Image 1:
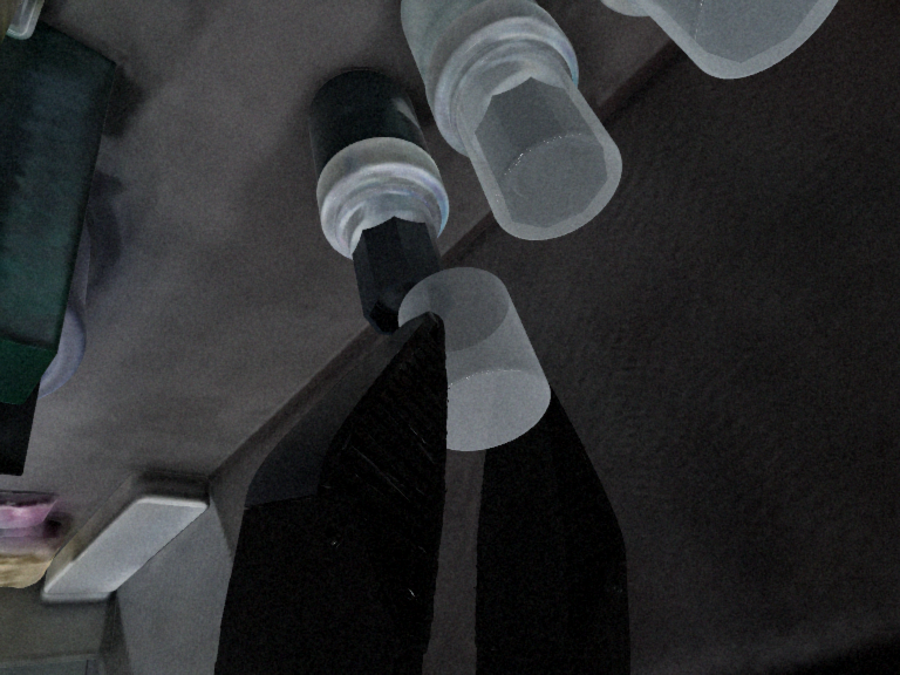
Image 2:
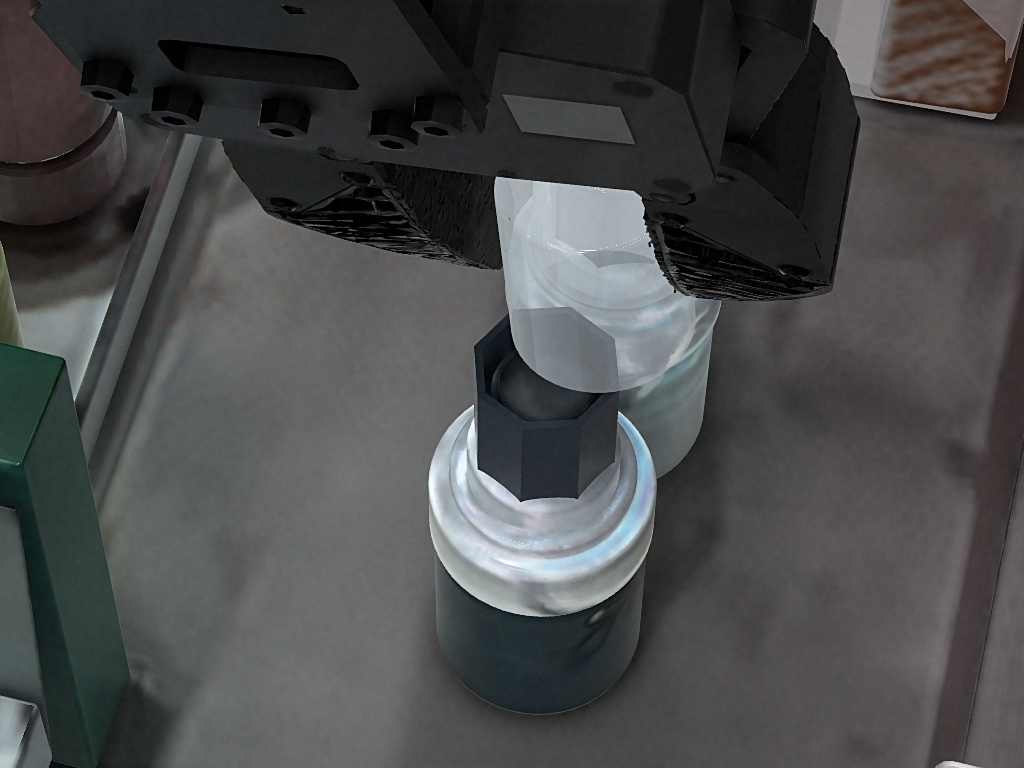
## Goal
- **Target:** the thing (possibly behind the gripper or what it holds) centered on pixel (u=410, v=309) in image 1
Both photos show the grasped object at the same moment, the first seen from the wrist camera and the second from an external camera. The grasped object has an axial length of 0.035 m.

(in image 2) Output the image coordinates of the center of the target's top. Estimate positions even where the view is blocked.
(546, 367)
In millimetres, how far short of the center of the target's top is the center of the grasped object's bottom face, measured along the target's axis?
5 mm
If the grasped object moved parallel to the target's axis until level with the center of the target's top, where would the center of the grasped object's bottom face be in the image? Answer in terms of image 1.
(450, 300)
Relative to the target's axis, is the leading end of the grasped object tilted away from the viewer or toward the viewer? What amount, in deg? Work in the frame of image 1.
away, 8°
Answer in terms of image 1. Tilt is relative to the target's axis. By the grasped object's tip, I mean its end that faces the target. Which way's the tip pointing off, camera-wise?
Away from the camera.
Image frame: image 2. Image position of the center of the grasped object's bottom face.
(603, 320)
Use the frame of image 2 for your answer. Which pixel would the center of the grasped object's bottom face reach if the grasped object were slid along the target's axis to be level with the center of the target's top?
(602, 335)
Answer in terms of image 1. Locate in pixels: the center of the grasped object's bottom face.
(454, 312)
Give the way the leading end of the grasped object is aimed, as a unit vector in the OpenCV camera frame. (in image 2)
[0.08, 0.62, 0.78]
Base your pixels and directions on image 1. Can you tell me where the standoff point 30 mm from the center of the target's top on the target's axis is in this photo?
(433, 401)
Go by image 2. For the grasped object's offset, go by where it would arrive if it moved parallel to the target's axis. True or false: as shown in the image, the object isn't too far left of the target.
True
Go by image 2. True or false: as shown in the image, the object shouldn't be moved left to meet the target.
False
